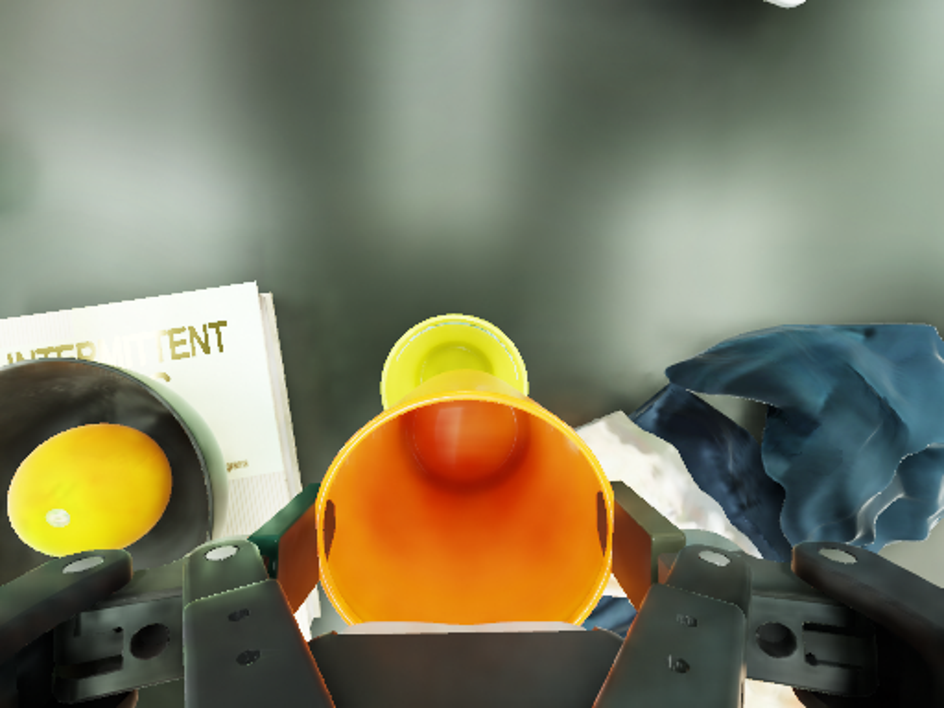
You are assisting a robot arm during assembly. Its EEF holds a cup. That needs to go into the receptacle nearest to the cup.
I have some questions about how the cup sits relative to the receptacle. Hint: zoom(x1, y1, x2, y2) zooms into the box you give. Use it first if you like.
zoom(230, 200, 650, 620)
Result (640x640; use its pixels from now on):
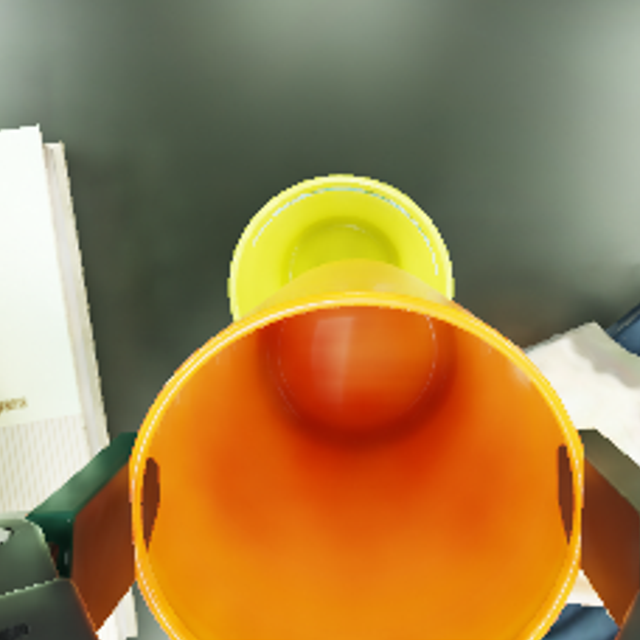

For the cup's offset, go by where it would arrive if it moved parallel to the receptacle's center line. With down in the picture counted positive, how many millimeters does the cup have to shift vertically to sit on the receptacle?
-16.4 mm

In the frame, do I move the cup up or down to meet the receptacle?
up

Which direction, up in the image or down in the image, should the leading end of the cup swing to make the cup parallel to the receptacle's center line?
Down

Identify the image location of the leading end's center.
(356, 352)

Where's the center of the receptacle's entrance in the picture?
(341, 287)

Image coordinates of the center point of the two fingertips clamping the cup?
(359, 466)

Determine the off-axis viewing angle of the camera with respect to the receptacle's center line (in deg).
3.5°

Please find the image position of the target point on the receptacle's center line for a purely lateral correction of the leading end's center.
(341, 295)

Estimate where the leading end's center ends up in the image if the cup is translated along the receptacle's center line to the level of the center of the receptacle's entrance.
(354, 334)
